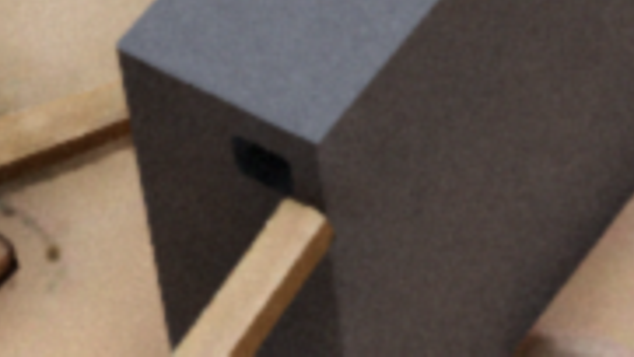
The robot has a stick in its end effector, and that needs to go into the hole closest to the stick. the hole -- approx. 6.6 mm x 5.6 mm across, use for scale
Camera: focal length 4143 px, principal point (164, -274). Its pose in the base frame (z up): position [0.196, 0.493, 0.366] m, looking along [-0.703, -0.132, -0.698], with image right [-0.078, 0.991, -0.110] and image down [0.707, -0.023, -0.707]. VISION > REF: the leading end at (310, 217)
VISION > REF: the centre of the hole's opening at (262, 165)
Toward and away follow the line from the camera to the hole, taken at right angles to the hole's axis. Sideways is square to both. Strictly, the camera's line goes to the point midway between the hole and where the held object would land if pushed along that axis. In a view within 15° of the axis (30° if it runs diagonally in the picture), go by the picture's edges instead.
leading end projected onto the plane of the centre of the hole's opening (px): (324, 200)

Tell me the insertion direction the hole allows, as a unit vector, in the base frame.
[-0.85, 0.52, 0.00]
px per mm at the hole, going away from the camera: 5.3

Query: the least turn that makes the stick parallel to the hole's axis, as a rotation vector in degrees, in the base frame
[-6, -10, 1]
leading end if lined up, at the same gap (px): (248, 182)

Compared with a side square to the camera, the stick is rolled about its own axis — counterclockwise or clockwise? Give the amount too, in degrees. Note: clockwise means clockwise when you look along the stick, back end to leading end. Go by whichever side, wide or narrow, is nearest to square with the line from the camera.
counterclockwise, 35°
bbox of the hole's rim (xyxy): [231, 136, 294, 195]

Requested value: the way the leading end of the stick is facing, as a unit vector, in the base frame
[-0.83, 0.52, 0.21]

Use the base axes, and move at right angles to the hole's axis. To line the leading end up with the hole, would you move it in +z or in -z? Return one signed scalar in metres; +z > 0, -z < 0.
0.0008

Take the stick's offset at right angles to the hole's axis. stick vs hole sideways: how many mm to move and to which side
6.3 mm, left
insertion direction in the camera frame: [0.58, -0.62, 0.53]
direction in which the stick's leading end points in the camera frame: [0.56, -0.74, 0.37]

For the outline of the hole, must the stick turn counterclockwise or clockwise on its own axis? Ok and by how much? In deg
clockwise, 9°

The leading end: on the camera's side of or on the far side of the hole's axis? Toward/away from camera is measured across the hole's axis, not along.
camera's side

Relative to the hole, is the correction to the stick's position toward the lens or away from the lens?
Away from the lens

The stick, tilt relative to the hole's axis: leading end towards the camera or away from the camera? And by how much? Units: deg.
towards, 11°

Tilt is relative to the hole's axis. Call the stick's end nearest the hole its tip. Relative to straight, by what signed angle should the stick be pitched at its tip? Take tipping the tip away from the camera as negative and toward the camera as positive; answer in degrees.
-11°
